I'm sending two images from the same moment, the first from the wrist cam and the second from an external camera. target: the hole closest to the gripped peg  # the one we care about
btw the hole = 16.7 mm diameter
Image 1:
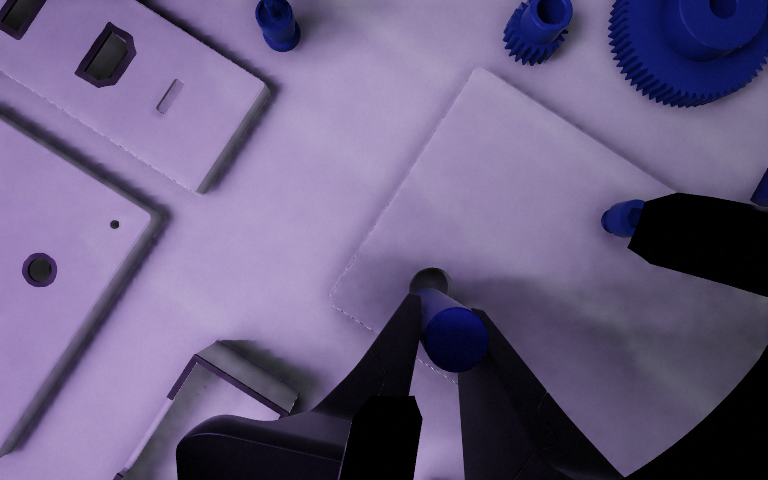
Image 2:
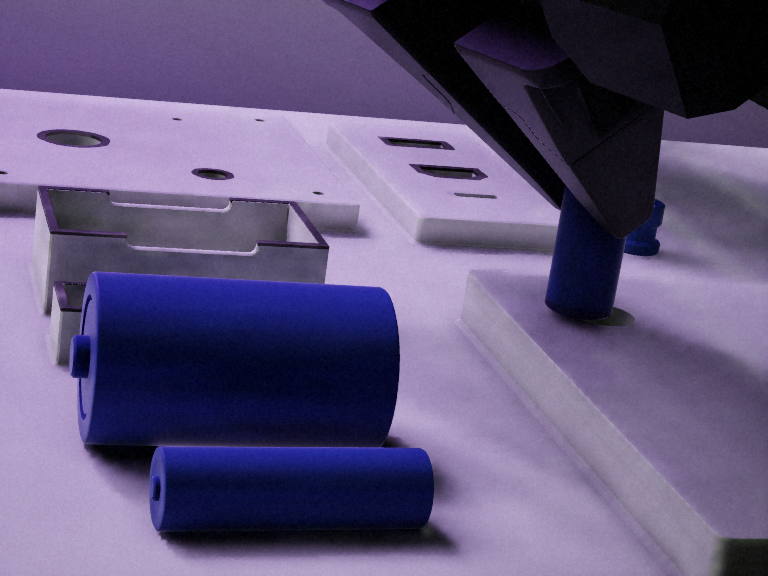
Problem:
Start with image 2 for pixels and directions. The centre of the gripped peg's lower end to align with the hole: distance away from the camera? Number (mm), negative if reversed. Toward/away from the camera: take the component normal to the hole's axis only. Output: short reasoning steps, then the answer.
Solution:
Leading end at [578, 309], hole at [600, 313]
Gap along the axis ≈ 1.6 mm
Pushed straight in, it lands at [576, 315]
Its miss has a component of 5.6 px toward the camera
Scale that way ≈ 1.23 px/mm
Offset = 5.6 / 1.23 = 4.6 mm
Final answer: 4.6
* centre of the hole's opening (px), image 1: [432, 290]
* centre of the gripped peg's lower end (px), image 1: [427, 309]
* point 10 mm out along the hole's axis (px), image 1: [436, 293]
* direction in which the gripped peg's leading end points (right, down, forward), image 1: [-0.04, 0.02, 1.00]
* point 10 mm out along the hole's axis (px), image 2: [607, 273]
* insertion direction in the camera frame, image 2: [-0.13, 0.95, 0.30]
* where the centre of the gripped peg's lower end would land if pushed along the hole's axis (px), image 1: [427, 308]
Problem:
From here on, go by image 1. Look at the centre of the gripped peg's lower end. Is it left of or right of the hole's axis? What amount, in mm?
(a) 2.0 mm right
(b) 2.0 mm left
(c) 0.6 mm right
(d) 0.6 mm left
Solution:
b
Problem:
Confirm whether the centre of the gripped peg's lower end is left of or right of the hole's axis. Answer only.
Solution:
left
